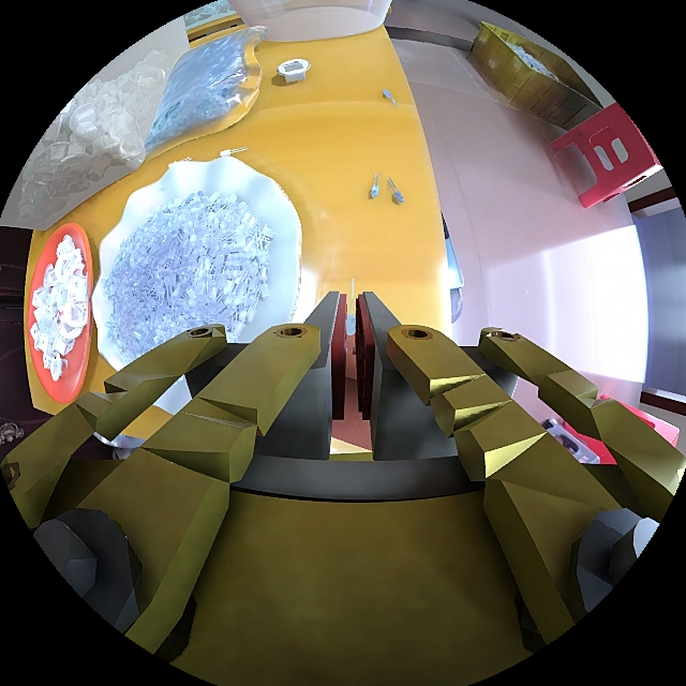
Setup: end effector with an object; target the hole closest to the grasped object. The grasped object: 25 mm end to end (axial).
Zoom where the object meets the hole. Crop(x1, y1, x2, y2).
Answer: crop(270, 260, 410, 400)
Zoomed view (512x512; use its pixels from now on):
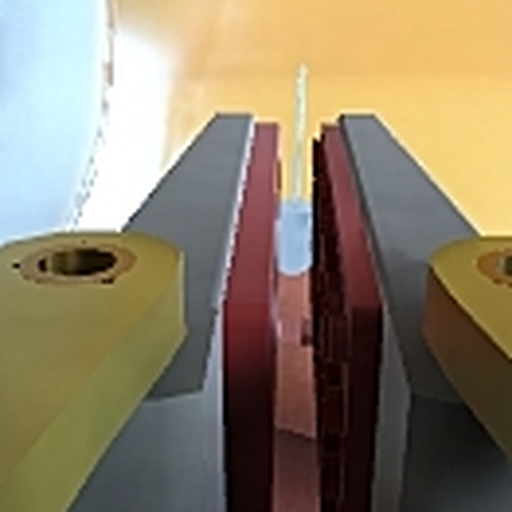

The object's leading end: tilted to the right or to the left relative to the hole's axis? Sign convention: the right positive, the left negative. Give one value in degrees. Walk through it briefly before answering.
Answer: Leading end at (292, 273)
20 mm back along its center line: (299, 109)
If it were straight, that would be at (303, 112)
The difference has a component of 4.5 px to the left
At about 8.83 px/mm, that's 4.5 / 8.83 = 0.5 mm
Its rear end leans asin(0.5 / 20) = 1° that way, so its leading end points to the right
So: 1

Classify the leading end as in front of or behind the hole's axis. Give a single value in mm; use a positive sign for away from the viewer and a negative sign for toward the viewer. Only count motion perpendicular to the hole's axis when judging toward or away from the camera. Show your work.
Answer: Leading end at (292, 273), hole at (303, 330)
Gap along the axis ≈ 11.2 mm
Pushed straight in, it lands at (286, 354)
Its miss has a component of 24.4 px toward the viewer
Scale that way ≈ 3.84 px/mm
Offset = 24.4 / 3.84 = 6.4 mm
So: -6.4

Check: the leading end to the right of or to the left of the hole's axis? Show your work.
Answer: Leading end at (292, 273), hole at (303, 330)
Gap along the axis ≈ 11.2 mm
Pushed straight in, it lands at (286, 354)
Its miss has a component of 15.2 px to the left
Scale that way ≈ 7.72 px/mm
Offset = 15.2 / 7.72 = 2.0 mm
So: Left

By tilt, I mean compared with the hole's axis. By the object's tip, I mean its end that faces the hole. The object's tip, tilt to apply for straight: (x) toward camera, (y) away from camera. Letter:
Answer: y

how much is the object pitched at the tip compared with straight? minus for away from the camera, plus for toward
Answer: +4°
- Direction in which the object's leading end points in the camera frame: [-0.03, 0.92, 0.39]
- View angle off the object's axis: 69°
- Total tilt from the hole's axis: 4°
